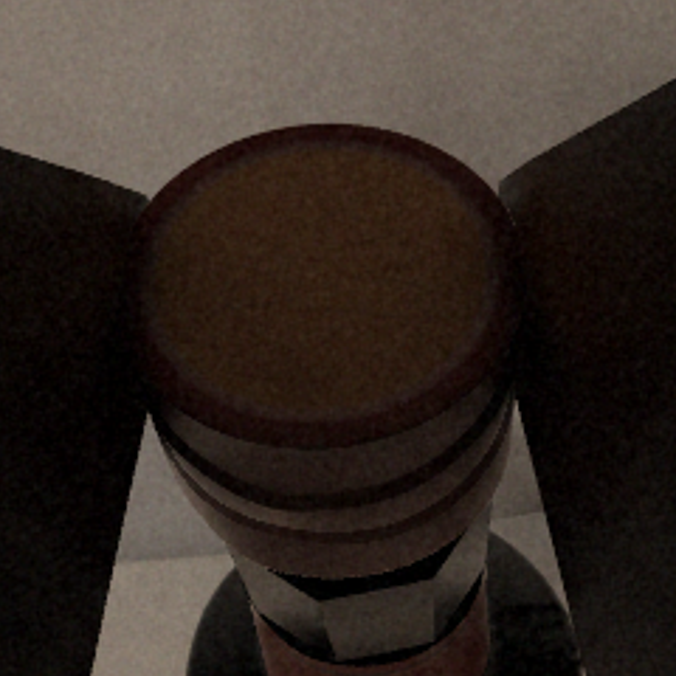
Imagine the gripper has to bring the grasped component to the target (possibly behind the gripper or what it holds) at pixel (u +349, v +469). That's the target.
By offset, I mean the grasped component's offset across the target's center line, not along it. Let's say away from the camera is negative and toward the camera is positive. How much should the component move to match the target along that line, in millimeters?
+2.6 mm
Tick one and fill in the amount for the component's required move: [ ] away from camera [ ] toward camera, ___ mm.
Toward camera, 2.6 mm
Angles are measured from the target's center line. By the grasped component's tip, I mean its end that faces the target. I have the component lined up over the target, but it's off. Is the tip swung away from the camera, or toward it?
Toward the camera.
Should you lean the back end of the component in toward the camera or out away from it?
toward
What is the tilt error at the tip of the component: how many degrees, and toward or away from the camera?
3° toward the camera
